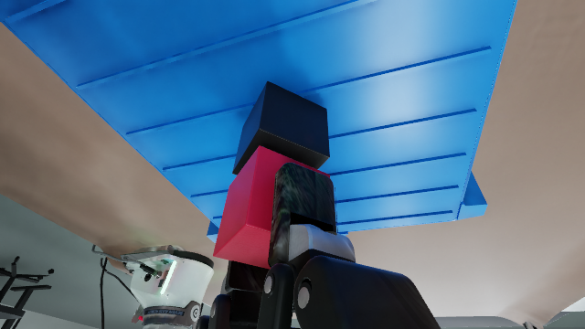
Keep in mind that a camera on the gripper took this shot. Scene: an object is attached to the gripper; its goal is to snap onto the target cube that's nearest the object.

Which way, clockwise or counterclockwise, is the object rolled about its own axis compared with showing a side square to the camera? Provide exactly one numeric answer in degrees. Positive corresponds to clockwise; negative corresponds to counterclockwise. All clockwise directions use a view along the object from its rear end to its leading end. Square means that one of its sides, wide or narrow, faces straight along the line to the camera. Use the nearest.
24
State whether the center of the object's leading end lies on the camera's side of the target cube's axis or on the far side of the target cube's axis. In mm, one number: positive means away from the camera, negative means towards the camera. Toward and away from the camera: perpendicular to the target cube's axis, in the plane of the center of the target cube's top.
2.5
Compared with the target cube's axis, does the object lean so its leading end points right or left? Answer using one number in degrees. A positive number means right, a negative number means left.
1
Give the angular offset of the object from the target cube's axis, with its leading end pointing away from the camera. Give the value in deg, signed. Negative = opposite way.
-2
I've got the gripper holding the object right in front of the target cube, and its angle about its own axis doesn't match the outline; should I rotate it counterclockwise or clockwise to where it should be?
Rotate it 2° counterclockwise.
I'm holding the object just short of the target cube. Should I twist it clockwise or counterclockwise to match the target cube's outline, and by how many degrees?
Counterclockwise, 2 degrees.
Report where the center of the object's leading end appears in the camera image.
[277, 180]
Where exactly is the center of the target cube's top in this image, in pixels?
[278, 166]
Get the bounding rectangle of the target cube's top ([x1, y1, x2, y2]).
[231, 128, 331, 195]
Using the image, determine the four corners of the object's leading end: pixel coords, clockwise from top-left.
[259, 144], [330, 174], [291, 207], [229, 185]
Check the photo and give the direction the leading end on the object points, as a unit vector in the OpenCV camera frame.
[0.05, -0.78, 0.63]
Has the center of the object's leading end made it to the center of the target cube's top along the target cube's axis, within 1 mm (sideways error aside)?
no
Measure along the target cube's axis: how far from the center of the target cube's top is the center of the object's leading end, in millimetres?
6.6 mm
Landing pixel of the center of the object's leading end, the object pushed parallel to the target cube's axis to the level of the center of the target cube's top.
[278, 169]
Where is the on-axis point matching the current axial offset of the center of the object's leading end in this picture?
[277, 177]
